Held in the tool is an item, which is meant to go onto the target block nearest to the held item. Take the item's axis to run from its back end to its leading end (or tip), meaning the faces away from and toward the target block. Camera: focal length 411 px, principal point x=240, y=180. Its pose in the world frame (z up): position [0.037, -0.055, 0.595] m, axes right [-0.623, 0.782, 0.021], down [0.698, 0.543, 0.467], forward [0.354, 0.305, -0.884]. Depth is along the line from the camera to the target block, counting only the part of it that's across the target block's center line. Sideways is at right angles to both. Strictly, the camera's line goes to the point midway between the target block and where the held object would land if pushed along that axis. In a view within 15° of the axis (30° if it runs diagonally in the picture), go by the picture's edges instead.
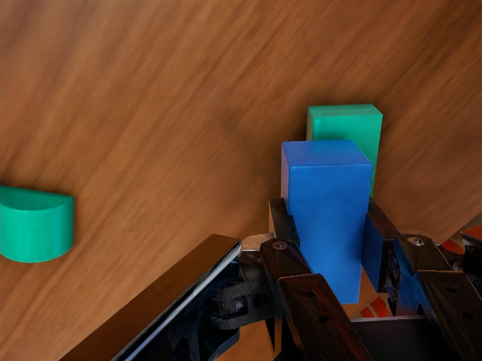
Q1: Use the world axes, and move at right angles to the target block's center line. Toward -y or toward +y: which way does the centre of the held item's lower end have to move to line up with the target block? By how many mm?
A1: +y, 4.5 mm
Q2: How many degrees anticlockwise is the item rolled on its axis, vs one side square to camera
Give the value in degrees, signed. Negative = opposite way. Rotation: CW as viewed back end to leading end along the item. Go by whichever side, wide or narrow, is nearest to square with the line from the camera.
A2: -22
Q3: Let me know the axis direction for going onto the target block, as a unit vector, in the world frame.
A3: [0.00, 0.00, -1.00]
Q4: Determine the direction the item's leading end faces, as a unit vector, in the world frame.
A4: [0.07, 0.07, -0.99]
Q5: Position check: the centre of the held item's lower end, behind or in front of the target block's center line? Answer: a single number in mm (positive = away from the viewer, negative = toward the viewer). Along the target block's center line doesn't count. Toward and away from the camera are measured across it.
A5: 2.6
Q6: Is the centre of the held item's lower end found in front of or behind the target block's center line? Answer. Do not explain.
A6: behind
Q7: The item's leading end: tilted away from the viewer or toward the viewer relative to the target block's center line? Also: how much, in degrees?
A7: away, 6°
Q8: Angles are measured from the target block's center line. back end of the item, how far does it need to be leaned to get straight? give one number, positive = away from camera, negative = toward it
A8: +6°
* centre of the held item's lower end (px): x=313, y=205
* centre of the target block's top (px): x=342, y=182
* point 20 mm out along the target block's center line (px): x=354, y=205
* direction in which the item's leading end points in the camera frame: [-0.01, -0.38, 0.93]
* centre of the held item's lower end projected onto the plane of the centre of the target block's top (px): x=311, y=199
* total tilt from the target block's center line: 6°
